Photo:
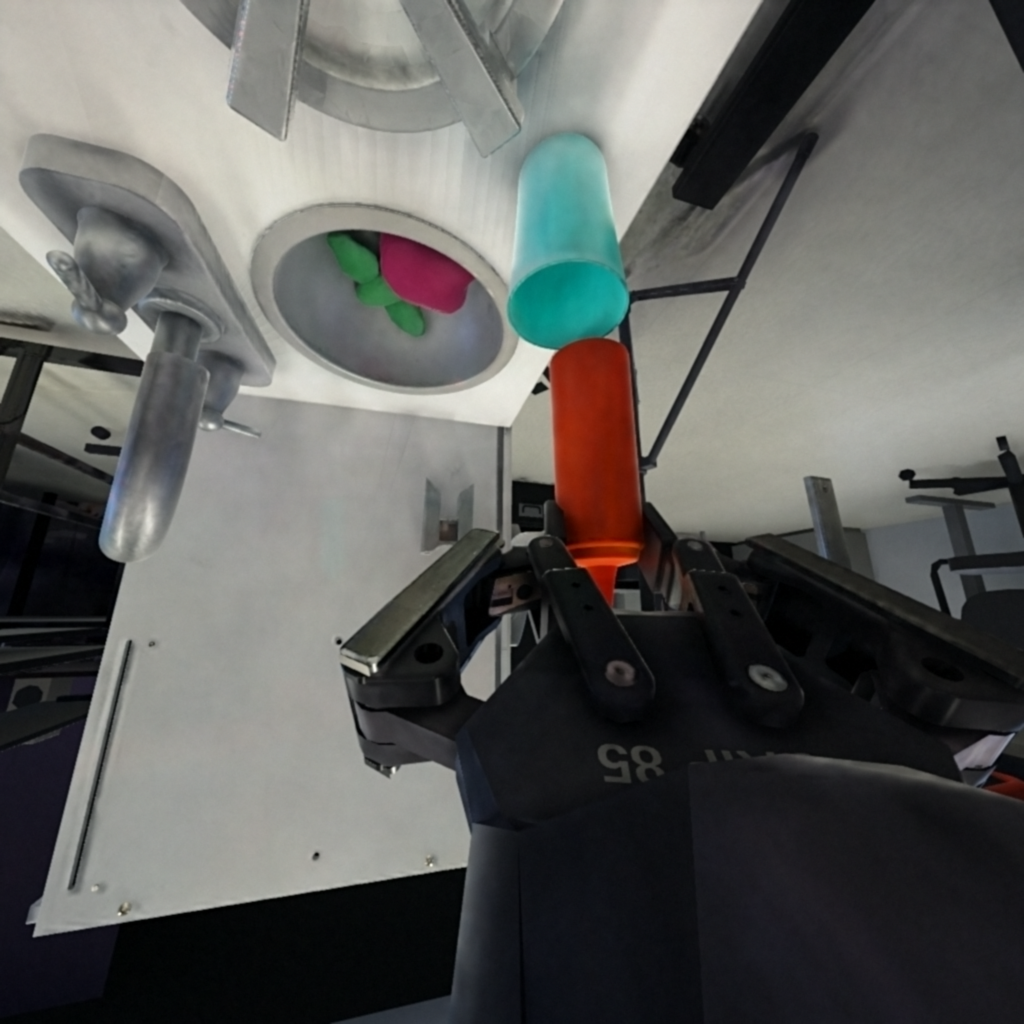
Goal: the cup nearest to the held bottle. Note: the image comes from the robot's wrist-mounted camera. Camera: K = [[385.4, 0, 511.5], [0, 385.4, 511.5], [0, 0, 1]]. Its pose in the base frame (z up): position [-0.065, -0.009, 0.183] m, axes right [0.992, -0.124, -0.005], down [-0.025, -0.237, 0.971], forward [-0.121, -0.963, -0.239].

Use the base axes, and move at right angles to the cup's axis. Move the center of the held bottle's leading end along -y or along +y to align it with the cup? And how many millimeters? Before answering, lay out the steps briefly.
Move right ≈ -8.2 mm, along [1.00, 0.07, 0.00]
Move farther from the camera ≈ -25.6 mm, along [0.07, -1.00, 0.00]
y: -8.2 × 0.07 + -25.6 × -1.0 = 25.0 mm
Final answer: +y, 25.0 mm
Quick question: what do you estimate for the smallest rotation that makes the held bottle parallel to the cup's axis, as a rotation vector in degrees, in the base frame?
[-1, -1, 0]
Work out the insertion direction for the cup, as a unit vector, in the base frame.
[0.00, 0.00, -1.00]
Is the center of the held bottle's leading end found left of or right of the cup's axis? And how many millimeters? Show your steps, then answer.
Leading end at (588, 361), cup at (566, 311)
Gap along the axis ≈ 6.2 mm
Pushed straight in, it lands at (587, 349)
Its miss has a component of 19.5 px right
Scale that way ≈ 2.36 px/mm
Offset = 19.5 / 2.36 = 8.3 mm
Final answer: right, 8.3 mm
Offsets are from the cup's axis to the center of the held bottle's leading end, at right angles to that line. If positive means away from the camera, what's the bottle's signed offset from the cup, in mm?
+25.6 mm
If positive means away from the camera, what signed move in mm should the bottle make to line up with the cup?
-25.6 mm
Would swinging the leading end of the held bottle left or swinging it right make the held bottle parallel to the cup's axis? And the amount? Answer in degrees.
right, 1 degree
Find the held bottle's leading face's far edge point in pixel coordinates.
(588, 382)
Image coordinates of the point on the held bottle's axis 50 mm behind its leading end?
(594, 464)
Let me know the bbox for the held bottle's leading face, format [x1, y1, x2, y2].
[549, 335, 628, 382]
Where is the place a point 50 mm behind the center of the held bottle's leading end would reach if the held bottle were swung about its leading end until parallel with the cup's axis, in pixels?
(593, 464)
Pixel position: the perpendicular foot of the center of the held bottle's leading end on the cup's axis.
(567, 324)
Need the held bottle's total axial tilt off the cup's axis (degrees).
1 degree
